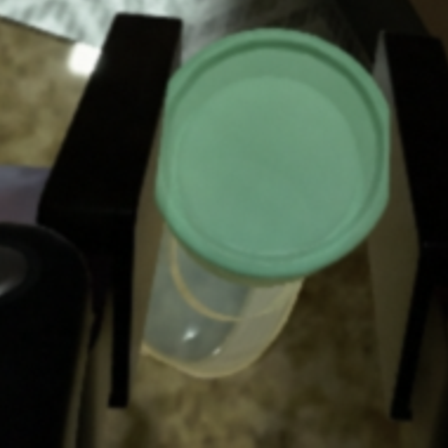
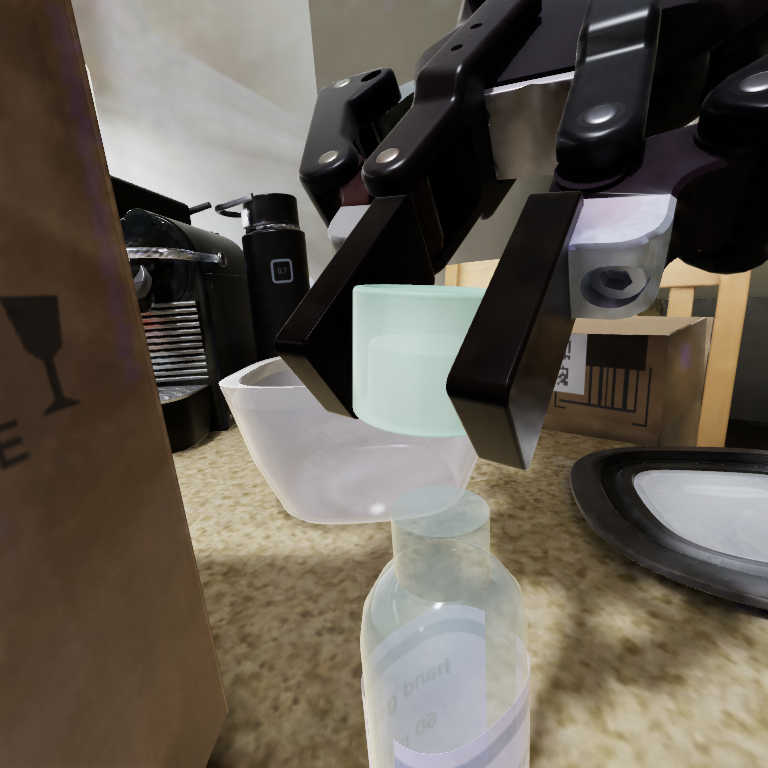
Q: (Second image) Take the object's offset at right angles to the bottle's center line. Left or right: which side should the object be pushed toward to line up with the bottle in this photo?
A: right
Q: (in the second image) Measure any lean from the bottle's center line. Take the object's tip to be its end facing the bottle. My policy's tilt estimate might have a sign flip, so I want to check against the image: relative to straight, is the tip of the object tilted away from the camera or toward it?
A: The tip is tilted away from the camera.
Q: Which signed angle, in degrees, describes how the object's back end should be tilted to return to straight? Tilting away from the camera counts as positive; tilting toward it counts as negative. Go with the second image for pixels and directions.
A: +2.3°
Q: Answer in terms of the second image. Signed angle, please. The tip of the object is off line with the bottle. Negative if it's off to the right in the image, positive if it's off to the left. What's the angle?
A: 6.0°
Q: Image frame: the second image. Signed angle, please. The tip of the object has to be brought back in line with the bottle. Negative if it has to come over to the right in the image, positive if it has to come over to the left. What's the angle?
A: -6.0°
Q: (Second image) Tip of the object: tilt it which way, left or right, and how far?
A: 6.0° to the right
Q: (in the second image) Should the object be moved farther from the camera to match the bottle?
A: Yes
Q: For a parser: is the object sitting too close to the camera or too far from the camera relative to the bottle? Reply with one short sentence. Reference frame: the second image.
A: It is too close to the camera.
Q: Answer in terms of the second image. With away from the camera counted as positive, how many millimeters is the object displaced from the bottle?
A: -5.3 mm
